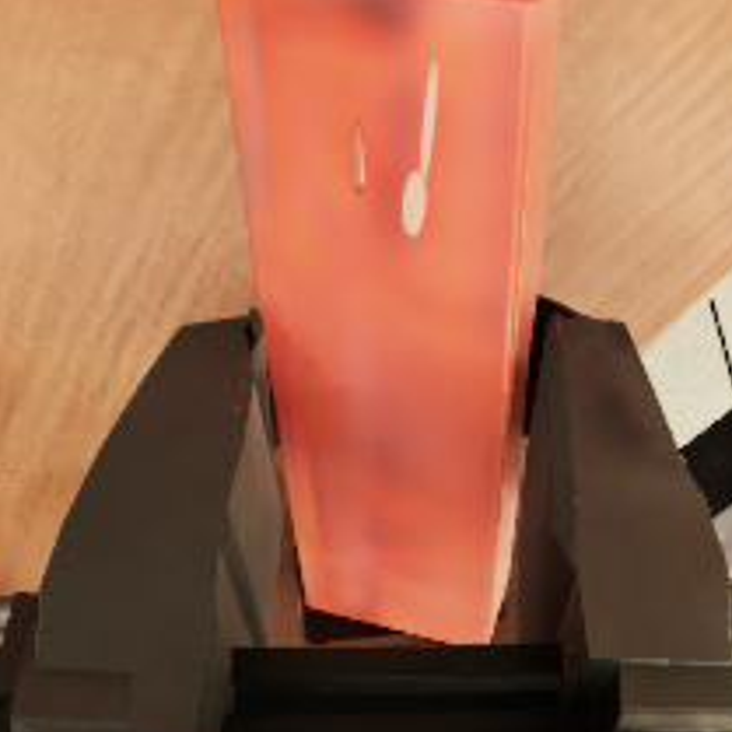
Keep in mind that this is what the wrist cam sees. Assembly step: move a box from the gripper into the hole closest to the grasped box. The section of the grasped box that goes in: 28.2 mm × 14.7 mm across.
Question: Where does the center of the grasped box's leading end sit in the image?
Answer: (408, 593)
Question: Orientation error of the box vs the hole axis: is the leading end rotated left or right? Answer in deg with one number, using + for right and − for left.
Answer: 0
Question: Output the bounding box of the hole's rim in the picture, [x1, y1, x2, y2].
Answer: [292, 522, 507, 645]
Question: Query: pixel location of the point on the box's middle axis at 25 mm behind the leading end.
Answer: (409, 484)
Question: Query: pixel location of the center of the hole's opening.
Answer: (397, 582)
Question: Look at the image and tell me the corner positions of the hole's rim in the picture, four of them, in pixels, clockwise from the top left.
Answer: (292, 545), (486, 522), (507, 619), (302, 645)
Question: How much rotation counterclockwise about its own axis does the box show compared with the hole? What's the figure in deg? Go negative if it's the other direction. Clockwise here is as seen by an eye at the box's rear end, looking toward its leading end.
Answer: -25
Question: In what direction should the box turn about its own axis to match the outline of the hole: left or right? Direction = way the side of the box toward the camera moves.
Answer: Right
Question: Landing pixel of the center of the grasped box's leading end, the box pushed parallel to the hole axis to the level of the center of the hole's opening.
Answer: (408, 597)
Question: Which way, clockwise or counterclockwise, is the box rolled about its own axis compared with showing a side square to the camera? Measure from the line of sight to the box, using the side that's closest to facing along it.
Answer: Clockwise
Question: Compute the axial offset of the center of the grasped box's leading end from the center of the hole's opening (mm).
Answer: 1.4
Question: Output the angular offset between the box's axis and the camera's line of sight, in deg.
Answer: 34
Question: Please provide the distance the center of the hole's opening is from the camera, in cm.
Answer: 14.5 cm
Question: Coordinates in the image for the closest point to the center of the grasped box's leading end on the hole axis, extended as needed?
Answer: (397, 577)
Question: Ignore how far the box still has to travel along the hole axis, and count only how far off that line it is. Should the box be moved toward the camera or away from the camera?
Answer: away from the camera
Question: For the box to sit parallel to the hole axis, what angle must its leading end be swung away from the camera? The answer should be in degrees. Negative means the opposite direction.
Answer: 7
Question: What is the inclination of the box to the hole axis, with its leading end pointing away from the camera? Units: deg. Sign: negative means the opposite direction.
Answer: -7
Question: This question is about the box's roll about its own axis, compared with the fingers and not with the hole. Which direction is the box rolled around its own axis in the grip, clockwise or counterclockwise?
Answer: Clockwise
